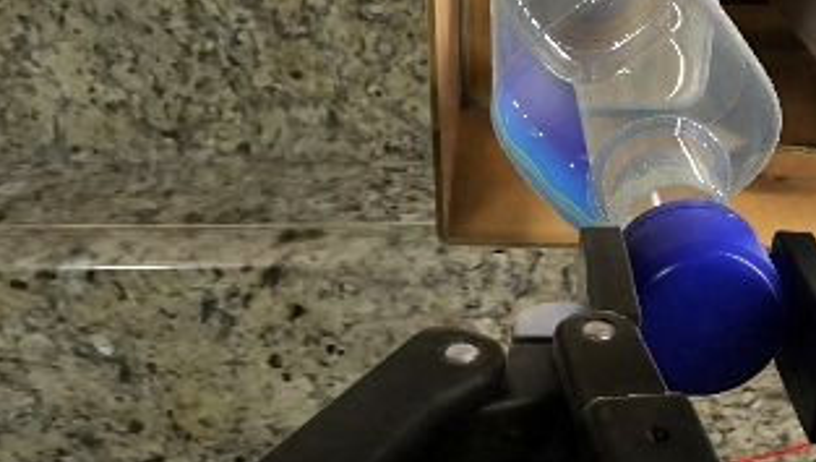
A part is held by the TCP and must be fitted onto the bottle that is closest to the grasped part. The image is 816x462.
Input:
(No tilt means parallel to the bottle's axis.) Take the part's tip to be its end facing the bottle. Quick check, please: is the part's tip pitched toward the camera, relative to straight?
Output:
No
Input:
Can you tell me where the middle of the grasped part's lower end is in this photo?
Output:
(685, 272)
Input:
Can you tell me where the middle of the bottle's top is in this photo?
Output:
(674, 232)
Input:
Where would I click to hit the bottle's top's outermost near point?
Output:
(658, 181)
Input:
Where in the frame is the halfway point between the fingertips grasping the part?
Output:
(689, 273)
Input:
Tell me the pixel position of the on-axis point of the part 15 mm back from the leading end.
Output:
(698, 309)
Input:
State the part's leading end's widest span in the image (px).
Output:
160
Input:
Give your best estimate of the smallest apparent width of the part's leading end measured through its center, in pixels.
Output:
142
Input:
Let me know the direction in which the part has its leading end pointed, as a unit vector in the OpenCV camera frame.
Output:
[-0.04, -0.40, 0.91]
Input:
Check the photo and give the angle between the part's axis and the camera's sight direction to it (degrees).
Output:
27
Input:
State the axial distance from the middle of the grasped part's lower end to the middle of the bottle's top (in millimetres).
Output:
14
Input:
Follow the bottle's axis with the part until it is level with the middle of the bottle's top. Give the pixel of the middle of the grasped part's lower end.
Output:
(672, 233)
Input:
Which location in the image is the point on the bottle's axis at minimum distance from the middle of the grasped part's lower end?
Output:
(687, 272)
